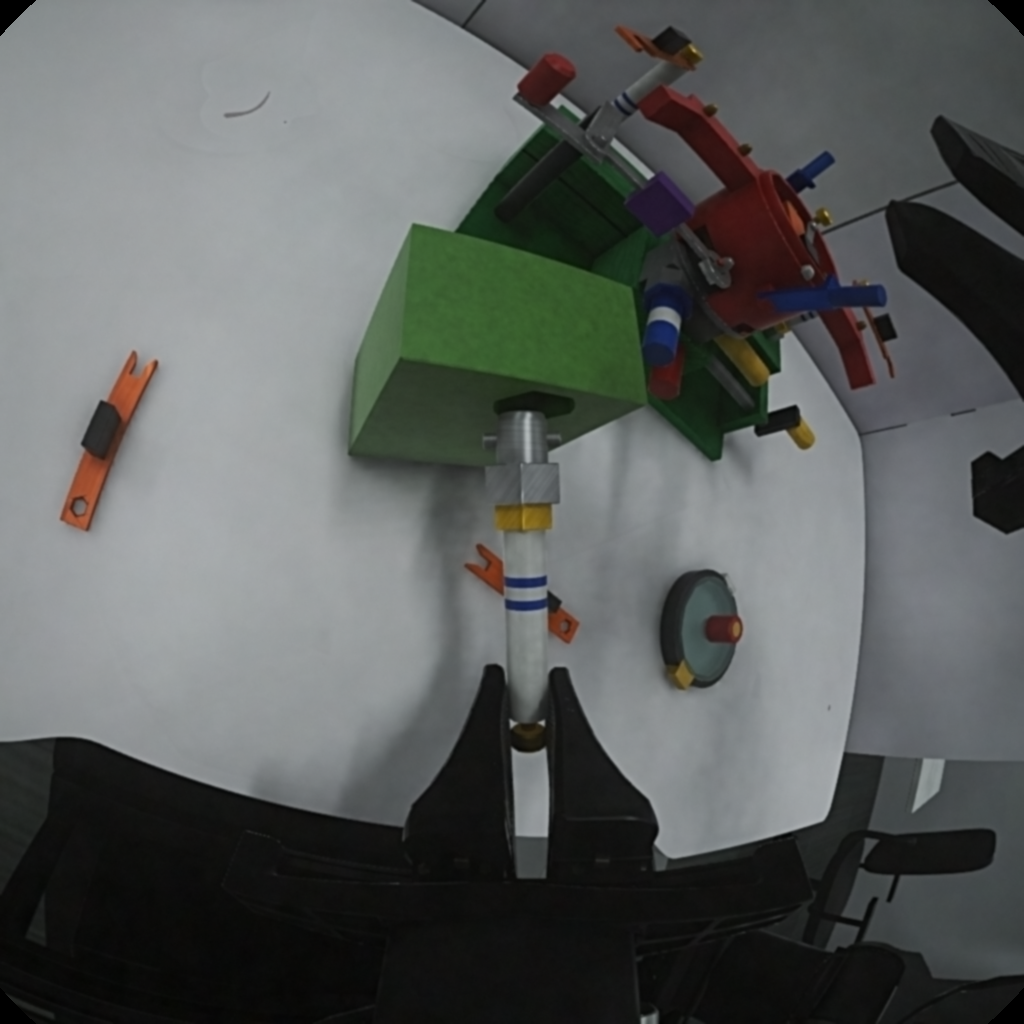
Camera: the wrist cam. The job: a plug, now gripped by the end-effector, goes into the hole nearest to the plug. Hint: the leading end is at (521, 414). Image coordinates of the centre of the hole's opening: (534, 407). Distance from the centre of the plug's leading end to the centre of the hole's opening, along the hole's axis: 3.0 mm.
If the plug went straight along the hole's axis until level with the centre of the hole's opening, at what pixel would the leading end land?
(520, 405)
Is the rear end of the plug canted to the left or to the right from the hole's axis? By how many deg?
0 degrees
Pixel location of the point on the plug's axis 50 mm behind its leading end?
(525, 574)
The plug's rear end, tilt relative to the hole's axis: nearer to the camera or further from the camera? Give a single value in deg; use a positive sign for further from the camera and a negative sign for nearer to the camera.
10
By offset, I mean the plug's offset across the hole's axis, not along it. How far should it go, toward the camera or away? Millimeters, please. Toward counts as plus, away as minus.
-1.8 mm
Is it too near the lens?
Yes
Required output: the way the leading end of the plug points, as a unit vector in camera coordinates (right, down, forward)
[-0.03, -1.00, -0.02]
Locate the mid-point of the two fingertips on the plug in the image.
(527, 692)
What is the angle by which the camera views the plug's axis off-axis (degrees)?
80 degrees
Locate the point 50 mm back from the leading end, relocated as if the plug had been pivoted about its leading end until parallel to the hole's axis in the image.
(525, 576)
